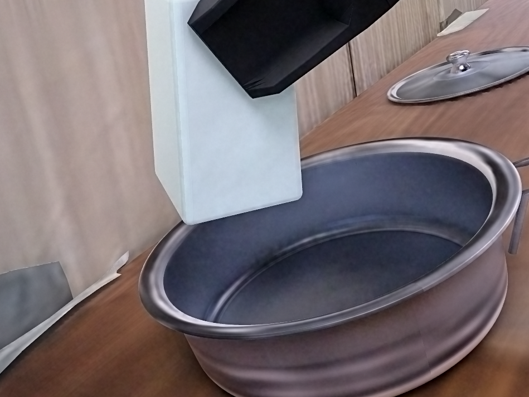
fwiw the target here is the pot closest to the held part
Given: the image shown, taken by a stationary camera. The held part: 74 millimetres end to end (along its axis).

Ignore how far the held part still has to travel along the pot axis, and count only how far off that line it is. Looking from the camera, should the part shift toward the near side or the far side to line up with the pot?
Near side

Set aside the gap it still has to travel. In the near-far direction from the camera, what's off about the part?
It's too far from the camera.

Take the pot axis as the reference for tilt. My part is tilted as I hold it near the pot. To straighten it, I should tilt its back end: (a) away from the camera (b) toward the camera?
a

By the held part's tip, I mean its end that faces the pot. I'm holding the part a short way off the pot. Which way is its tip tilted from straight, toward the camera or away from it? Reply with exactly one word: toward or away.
away

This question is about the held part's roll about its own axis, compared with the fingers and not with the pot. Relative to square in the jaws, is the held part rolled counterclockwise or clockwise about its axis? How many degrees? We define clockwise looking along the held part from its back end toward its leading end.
0.0 deg

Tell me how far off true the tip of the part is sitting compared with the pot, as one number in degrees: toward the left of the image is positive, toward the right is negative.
16.6°

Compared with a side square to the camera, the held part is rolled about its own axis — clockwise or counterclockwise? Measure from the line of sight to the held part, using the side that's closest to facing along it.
counterclockwise

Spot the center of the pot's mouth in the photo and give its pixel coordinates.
(312, 213)

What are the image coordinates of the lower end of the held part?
(225, 187)

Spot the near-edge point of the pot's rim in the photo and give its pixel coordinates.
(362, 301)

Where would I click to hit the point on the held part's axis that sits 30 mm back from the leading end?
(219, 85)

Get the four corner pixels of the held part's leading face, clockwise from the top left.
(154, 175), (256, 154), (305, 200), (185, 229)

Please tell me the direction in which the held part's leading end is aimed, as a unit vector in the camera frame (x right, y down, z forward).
[0.04, 0.86, 0.51]

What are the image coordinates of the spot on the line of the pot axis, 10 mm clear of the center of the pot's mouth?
(301, 180)

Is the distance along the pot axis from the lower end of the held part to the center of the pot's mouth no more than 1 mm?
no

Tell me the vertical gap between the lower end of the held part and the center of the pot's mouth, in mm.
11.2 mm

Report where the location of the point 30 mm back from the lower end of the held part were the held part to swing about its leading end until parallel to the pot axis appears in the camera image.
(186, 88)

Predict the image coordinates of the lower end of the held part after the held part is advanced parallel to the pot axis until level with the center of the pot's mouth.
(238, 220)

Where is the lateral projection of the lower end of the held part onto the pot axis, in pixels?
(299, 176)
